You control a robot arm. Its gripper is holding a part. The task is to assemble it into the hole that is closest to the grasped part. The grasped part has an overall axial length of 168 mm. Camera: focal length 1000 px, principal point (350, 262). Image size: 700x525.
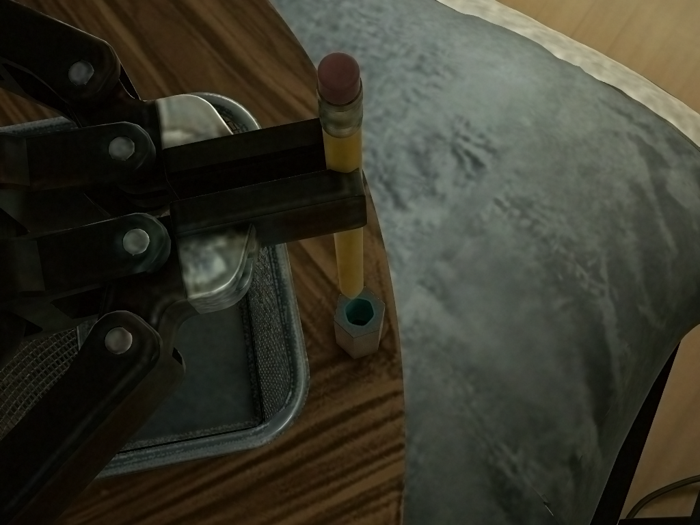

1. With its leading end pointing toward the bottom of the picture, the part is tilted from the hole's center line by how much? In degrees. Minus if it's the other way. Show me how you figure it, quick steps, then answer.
Leading end at (352, 298)
50 mm back along its center line: (349, 258)
If it were straight, that would be at (350, 259)
The difference has a component of 0.9 px toward the top of the picture
At about 3.55 px/mm, that's 0.9 / 3.55 = 0.3 mm
Its upper end leans asin(0.3 / 50) = 0° that way
Answer: 0

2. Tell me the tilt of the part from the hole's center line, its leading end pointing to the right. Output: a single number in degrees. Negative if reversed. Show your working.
Leading end at (352, 298)
50 mm back along its center line: (349, 258)
If it were straight, that would be at (350, 259)
The difference has a component of 1.1 px to the left
At about 3.67 px/mm, that's 1.1 / 3.67 = 0.3 mm
Its upper end leans asin(0.3 / 50) = 0° that way
Answer: 0

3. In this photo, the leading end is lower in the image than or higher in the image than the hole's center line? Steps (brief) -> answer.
Leading end at (352, 298), hole at (359, 312)
Gap along the axis ≈ 7.2 mm
Pushed straight in, it lands at (352, 302)
Its miss has a component of 9.2 px toward the top of the picture
Scale that way ≈ 2.99 px/mm
Offset = 9.2 / 2.99 = 3.1 mm
Answer: higher
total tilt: 0°
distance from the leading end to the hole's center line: 3.9 mm
